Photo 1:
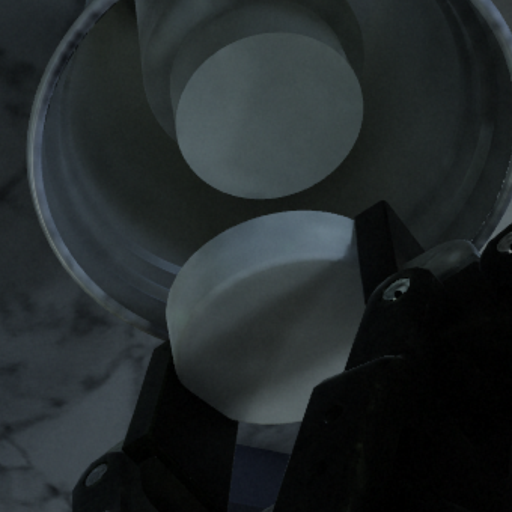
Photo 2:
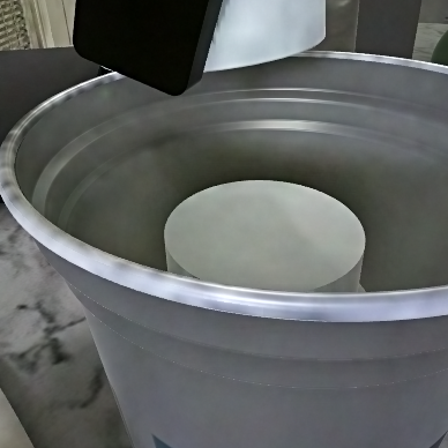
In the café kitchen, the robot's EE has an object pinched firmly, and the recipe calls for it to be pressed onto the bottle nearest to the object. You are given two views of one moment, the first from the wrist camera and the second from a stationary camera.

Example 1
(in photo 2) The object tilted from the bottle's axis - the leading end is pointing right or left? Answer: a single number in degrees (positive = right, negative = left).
4
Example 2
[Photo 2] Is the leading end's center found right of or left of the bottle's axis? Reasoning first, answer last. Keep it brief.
Leading end at (210, 46), bottle at (262, 226)
Gap along the axis ≈ 32.2 mm
Pushed straight on, it lands at (214, 180)
Its miss has a component of 47.3 px left
Scale that way ≈ 4.45 px/mm
Offset = 47.3 / 4.45 = 10.6 mm
So: Left
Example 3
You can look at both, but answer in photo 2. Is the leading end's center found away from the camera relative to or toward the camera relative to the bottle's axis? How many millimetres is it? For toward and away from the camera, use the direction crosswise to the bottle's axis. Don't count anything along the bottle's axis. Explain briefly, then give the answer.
Photo 2: leading end at (210, 46), bottle at (262, 226)
Photo 1: leading end at (282, 300), bottle at (270, 120)
Let g be the gap along the axis, d the offset away from photo 2's camera, and s the offset to the right in photo 2
s ≈ -10.6 mm
In photo 2 it looks 37.5 mm out along the axis: 0.83 g + 0.56 d + 0.04 s = 37.5
In photo 1 it looks -8.4 mm across the axis (right is positive): -0.76 d - 0.65 s = -8.4
Solving: g = 32.1 mm, d = 20.1 mm
So: Away, 20.1 mm
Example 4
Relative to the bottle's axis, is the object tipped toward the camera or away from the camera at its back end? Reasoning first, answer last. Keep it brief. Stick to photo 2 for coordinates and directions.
If it were straight, the object would be seen about 77° from end-on
It's seen about 79° from end-on
Its back end leans 79 - 77 = 2° away from the camera, so its leading end points toward the camera
So: Away
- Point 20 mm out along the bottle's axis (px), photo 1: (286, 171)
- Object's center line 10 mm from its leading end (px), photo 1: (292, 336)
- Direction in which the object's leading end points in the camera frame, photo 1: [-0.15, -0.63, 0.76]
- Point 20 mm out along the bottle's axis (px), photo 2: (264, 136)
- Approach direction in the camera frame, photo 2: [0.05, 0.86, 0.50]
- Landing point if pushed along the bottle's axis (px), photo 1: (258, 207)
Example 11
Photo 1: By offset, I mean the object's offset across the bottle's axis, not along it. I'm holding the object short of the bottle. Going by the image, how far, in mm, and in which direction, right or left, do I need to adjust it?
7.6 mm, right
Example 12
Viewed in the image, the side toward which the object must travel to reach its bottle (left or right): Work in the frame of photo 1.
Right
